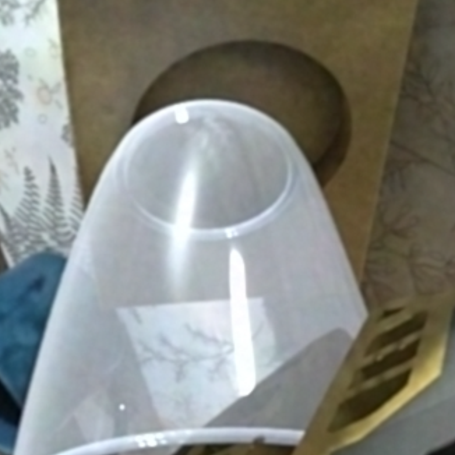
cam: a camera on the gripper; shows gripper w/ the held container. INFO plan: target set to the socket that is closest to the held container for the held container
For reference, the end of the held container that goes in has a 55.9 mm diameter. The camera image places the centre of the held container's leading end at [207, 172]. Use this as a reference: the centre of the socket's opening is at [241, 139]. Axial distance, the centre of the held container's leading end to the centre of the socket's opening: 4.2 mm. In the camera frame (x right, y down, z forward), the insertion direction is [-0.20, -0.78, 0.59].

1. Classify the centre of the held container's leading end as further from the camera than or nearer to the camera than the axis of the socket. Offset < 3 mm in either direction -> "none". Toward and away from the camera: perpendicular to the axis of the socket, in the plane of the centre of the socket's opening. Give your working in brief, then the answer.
Leading end at [207, 172], socket at [241, 139]
Gap along the axis ≈ 4.2 mm
Pushed straight in, it lands at [206, 163]
Its miss has a component of 18.5 px further from the camera
Scale that way ≈ 3.05 px/mm
Offset = 18.5 / 3.05 = 6.1 mm
Answer: further

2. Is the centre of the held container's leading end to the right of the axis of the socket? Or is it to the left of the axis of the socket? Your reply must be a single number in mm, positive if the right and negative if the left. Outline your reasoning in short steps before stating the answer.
Leading end at [207, 172], socket at [241, 139]
Gap along the axis ≈ 4.2 mm
Pushed straight in, it lands at [206, 163]
Its miss has a component of 38.3 px to the left
Scale that way ≈ 3.8 px/mm
Offset = 38.3 / 3.8 = 10.1 mm
Answer: -10.1

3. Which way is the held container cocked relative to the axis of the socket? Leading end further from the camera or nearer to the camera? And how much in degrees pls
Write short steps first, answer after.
If it were straight, the held container would be seen about 37° from end-on
It's seen about 43° from end-on
Its back end leans 43 - 37 = 6° further from the camera, so its leading end points nearer to the camera
Answer: 6° nearer
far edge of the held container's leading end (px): [217, 234]
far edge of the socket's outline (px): [250, 222]
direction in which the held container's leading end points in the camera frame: [-0.13, -0.85, 0.52]
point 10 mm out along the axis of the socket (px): [245, 161]
